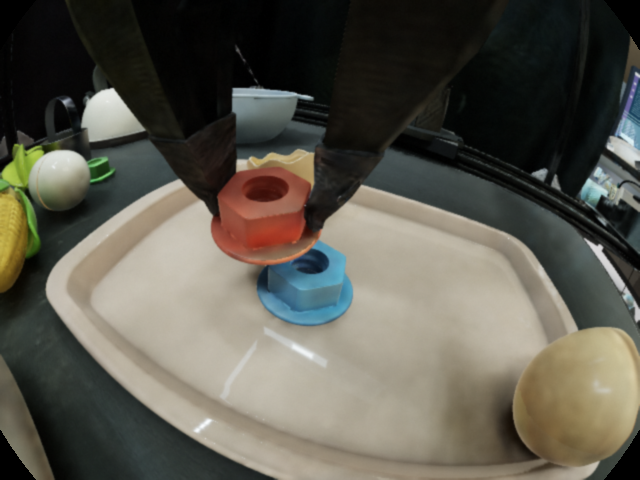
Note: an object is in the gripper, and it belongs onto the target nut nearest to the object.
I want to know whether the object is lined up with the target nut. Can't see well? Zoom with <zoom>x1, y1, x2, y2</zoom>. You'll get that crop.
<zoom>180, 90, 420, 330</zoom>
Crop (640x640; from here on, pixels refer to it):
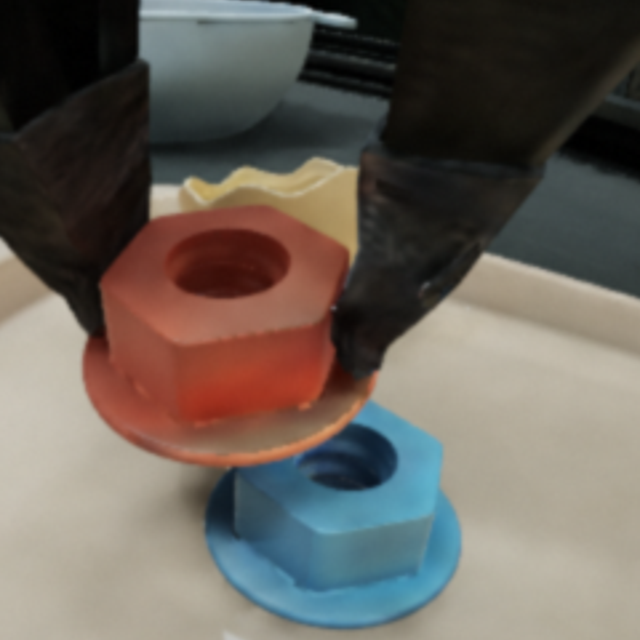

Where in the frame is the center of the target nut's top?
(345, 453)

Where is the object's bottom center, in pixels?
(230, 356)

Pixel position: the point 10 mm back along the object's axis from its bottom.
(228, 285)

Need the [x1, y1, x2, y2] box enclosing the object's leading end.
[84, 271, 377, 472]

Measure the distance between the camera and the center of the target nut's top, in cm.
8.3 cm

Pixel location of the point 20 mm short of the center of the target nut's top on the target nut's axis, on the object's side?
(368, 307)

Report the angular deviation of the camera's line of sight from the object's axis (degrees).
48.6°

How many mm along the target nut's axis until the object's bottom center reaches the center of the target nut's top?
10 mm

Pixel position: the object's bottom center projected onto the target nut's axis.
(356, 383)

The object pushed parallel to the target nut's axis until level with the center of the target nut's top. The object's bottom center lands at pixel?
(228, 426)

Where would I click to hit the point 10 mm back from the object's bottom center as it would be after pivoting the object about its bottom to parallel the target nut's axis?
(233, 277)

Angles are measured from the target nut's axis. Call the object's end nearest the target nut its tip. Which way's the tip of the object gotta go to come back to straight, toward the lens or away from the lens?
Toward

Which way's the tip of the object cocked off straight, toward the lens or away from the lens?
Away

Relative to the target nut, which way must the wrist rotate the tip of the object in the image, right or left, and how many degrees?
Left, 2.3 degrees

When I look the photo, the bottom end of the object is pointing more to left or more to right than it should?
right

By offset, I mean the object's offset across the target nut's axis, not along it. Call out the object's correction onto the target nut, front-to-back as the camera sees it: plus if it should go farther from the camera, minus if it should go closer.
-3 mm

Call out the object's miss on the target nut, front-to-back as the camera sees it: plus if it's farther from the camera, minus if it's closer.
+3 mm

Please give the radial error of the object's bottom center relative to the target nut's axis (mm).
15 mm
